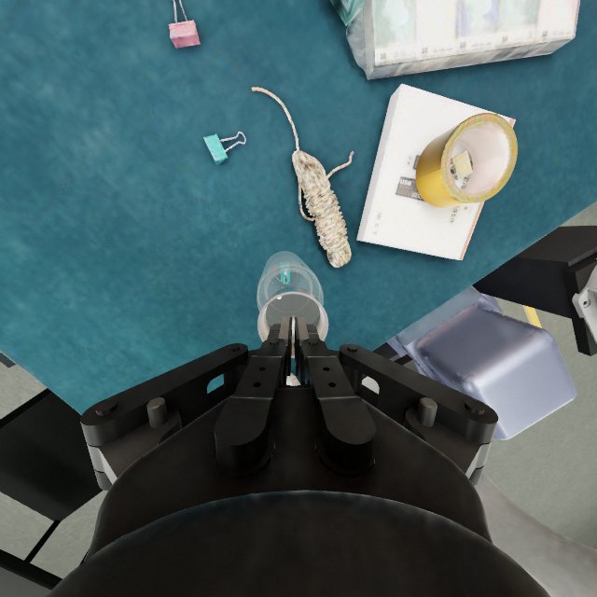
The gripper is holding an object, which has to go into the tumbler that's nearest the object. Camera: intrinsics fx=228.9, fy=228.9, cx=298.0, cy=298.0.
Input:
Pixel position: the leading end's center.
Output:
[293, 315]
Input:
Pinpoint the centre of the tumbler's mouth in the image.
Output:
[290, 301]
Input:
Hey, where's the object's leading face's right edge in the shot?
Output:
[322, 310]
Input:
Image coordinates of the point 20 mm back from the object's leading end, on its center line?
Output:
[293, 325]
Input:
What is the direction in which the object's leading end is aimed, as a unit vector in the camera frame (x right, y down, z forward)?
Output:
[-0.03, -0.26, 0.96]
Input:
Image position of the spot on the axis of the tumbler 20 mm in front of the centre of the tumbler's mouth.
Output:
[292, 307]
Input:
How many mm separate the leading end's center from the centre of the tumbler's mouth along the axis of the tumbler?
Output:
Unclear at this size: roughly 25 to 47 mm. A closer look would help.
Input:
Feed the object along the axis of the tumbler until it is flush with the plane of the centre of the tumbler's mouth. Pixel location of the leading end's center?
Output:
[290, 304]
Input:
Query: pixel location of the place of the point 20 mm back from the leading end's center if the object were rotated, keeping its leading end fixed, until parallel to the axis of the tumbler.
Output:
[294, 325]
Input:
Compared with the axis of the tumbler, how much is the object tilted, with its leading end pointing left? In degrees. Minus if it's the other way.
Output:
-3
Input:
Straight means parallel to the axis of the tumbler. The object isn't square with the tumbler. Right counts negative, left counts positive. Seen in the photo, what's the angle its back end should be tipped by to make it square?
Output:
-3°
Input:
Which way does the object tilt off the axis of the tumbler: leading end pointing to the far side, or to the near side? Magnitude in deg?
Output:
Far side, 1°
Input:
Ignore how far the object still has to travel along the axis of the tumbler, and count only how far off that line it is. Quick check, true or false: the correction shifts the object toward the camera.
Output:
True
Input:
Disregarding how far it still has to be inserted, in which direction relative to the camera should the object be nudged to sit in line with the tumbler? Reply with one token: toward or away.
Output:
toward
